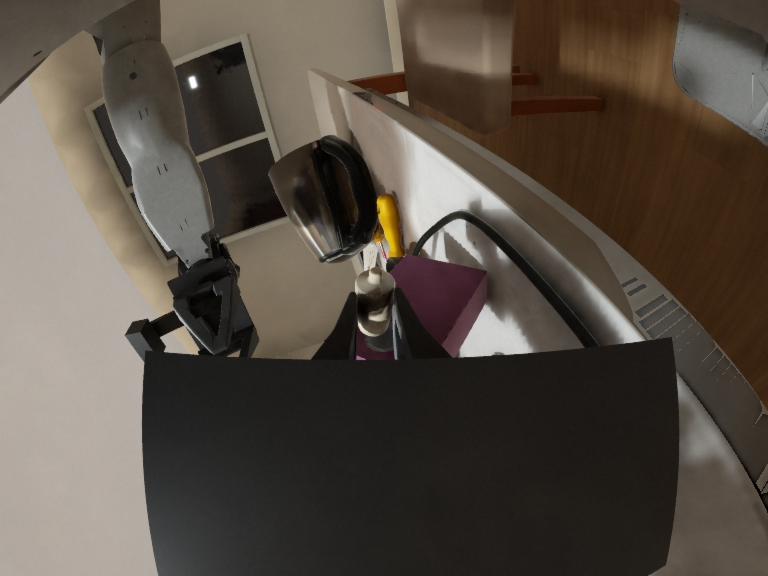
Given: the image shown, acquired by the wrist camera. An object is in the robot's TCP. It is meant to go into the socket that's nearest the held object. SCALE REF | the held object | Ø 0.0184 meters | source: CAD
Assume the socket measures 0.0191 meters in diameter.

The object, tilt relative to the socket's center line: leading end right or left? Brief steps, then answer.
Leading end at [373, 325]
30 mm back along its center line: [375, 284]
If it were straight, that would be at [361, 279]
The difference has a component of 12.3 px right
At about 2.15 px/mm, that's 12.3 / 2.15 = 5.7 mm
Its back end leans asin(5.7 / 30) = 11° that way, so its leading end points left
Answer: left
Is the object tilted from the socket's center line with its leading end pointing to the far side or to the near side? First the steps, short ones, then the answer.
If it were straight, the object would be seen about 48° from end-on
It's seen about 38° from end-on
Its back end leans 48 - 38 = 10° to the near side, so its leading end points to the far side
Answer: far side
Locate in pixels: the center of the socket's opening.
[385, 335]
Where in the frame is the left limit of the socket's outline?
[368, 339]
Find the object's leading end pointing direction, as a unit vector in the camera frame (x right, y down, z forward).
[-0.06, 0.70, 0.71]
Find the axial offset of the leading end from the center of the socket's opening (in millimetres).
8.9 mm
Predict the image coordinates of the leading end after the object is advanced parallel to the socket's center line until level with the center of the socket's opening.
[376, 336]
